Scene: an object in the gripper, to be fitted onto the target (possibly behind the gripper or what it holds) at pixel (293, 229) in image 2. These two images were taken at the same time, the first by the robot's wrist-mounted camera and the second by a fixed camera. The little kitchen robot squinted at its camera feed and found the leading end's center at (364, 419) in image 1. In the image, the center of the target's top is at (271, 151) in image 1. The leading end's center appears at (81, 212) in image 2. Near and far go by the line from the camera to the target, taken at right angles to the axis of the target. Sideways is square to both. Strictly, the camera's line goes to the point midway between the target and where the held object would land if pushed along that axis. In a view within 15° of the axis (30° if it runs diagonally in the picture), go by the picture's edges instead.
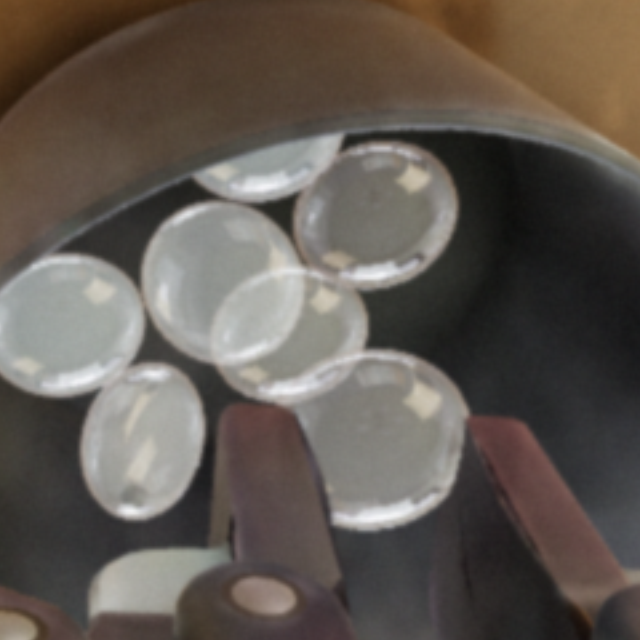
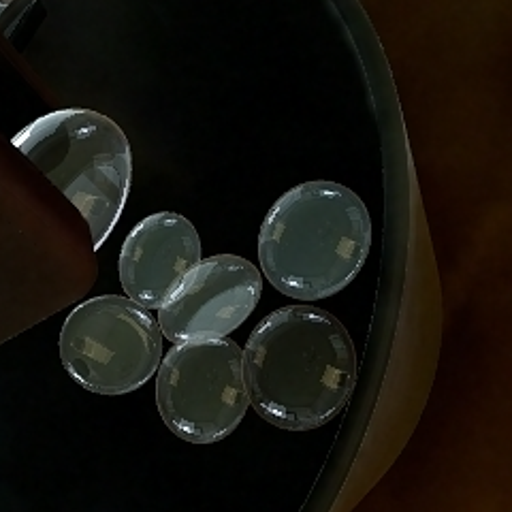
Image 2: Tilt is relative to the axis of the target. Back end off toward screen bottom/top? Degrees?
Toward screen top, 10°

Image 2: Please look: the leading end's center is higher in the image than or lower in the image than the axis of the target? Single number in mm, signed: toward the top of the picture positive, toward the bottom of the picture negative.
-9.6

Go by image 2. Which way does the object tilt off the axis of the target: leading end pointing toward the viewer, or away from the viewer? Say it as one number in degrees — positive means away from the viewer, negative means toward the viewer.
-5

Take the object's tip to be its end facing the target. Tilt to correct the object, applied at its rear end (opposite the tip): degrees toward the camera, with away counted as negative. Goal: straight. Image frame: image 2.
5°

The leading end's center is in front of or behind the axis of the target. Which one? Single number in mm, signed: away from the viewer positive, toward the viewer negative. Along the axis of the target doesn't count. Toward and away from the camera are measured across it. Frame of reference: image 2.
1.6

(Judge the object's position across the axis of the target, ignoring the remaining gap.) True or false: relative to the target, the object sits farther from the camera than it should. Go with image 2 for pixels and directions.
True
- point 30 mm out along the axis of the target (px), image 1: (343, 326)
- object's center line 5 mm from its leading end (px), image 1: (371, 450)
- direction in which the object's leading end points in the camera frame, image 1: [-0.01, -0.51, 0.86]
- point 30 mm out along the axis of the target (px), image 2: (146, 143)
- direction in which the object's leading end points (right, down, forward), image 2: [0.57, 0.37, 0.73]
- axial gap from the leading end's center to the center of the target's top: 32.8 mm
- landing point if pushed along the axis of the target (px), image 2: (257, 283)
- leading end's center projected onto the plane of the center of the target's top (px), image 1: (286, 221)
